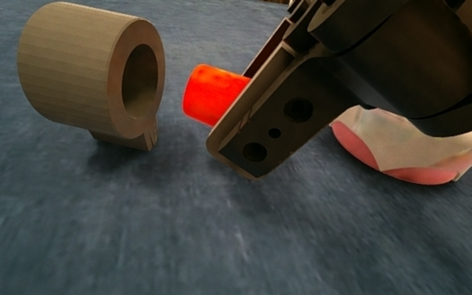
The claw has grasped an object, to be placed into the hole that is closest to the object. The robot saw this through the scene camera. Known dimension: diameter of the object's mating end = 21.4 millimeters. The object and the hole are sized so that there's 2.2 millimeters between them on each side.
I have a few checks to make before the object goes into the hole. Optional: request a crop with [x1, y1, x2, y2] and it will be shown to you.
[90, 10, 240, 160]
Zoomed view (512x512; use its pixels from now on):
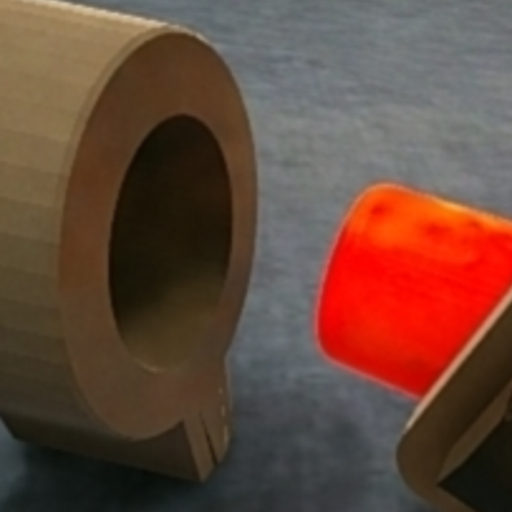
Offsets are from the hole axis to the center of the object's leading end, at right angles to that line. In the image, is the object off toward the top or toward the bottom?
Top
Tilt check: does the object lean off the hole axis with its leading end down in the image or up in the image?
Up
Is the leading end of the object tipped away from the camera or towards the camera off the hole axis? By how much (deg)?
Towards, 4°
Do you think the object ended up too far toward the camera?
No
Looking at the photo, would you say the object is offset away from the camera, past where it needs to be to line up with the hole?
Yes
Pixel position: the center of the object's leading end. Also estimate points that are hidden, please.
(343, 268)
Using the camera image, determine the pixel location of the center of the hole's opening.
(179, 248)
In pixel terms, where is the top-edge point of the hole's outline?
(197, 118)
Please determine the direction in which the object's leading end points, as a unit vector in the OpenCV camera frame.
[-0.94, -0.34, -0.04]
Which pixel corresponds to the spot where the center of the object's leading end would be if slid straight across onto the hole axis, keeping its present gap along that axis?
(334, 282)
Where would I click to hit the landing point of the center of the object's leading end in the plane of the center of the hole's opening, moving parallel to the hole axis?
(192, 235)
